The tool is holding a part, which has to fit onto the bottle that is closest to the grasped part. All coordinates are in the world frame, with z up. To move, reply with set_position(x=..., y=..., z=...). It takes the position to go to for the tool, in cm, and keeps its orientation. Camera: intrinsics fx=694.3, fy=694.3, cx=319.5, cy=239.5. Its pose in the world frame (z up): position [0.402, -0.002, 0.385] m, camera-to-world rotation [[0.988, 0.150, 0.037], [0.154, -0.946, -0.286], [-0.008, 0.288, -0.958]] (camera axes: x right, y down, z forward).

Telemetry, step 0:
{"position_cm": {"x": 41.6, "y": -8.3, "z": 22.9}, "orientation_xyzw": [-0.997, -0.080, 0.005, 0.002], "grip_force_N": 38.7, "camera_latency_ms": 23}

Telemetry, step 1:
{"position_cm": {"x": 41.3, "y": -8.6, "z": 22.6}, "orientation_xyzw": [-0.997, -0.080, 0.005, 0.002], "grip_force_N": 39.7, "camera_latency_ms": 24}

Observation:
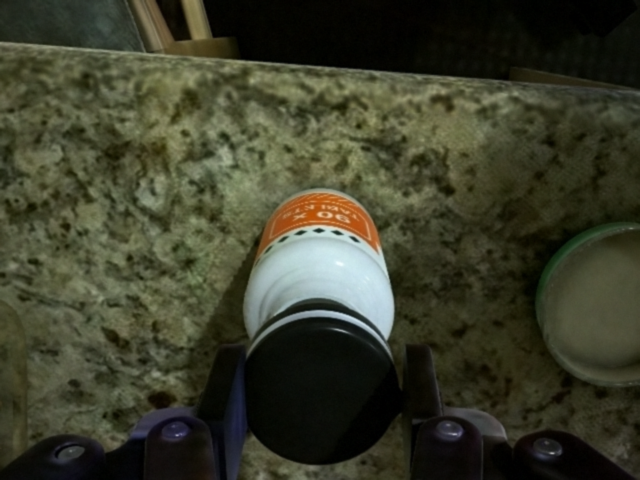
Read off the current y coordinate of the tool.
-8.6 cm

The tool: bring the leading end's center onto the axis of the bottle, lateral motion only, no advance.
set_position(x=41.3, y=-8.8, z=22.6)

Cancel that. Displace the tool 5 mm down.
set_position(x=41.3, y=-8.6, z=22.1)

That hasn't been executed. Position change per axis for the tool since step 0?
{"x": -0.3, "y": -0.3, "z": -0.3}
